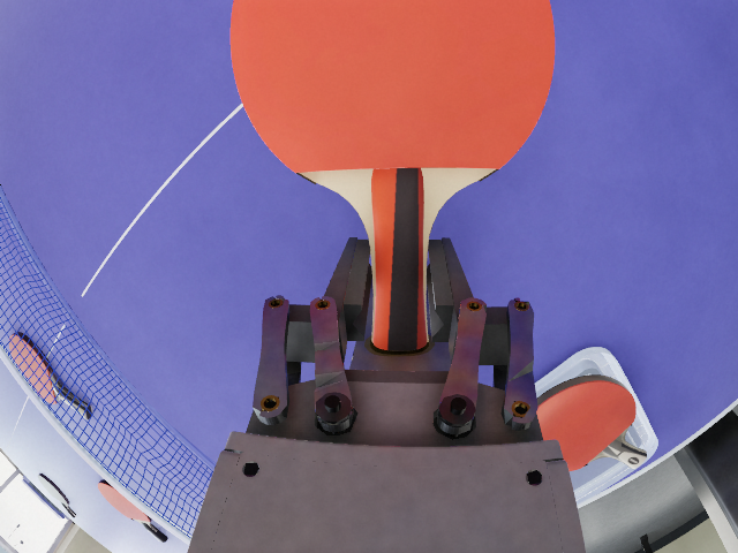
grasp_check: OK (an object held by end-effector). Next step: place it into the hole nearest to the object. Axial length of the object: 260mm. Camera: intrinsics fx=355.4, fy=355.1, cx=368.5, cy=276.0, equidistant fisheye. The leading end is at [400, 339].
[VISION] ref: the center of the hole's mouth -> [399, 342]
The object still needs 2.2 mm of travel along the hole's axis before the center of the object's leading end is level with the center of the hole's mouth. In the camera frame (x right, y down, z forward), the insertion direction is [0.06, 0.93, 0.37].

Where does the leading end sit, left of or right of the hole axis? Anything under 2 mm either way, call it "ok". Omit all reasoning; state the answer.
ok
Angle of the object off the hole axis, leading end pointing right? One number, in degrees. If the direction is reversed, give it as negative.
-1
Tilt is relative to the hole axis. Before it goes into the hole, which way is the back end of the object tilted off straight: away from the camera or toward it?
The back end is tilted 6° toward the camera.
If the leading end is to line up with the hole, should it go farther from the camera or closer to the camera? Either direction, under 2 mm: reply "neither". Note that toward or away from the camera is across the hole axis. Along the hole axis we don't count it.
neither
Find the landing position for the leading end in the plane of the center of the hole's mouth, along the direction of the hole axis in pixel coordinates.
[400, 342]
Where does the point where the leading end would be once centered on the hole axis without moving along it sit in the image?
[399, 339]
